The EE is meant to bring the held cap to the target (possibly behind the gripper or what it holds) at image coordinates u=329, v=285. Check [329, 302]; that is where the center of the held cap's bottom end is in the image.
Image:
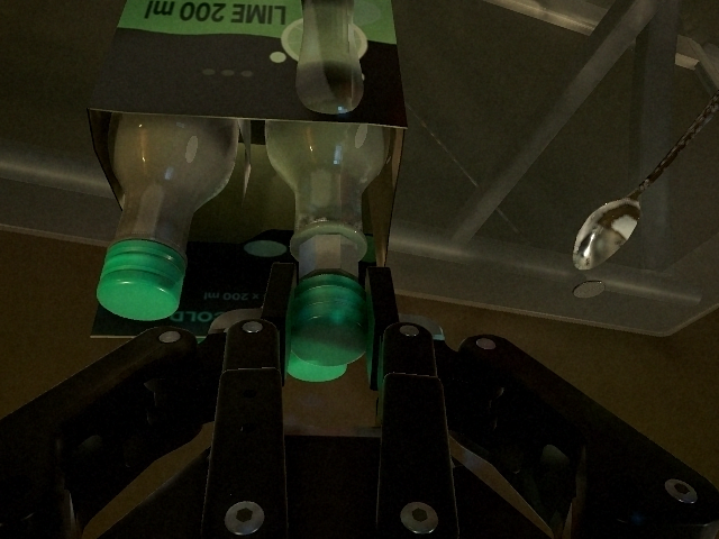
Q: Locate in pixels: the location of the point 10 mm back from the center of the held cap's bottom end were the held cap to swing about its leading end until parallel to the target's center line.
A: [329, 330]
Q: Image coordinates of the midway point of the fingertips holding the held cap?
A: [330, 295]
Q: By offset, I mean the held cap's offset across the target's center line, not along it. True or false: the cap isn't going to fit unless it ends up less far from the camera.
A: True
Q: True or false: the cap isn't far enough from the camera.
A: False
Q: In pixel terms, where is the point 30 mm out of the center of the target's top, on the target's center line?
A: [328, 372]
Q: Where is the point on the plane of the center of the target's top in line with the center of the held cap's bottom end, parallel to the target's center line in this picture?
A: [329, 288]
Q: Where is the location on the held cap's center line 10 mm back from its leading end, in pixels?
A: [329, 326]
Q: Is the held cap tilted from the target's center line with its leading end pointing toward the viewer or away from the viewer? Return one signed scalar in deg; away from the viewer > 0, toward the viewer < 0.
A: 14
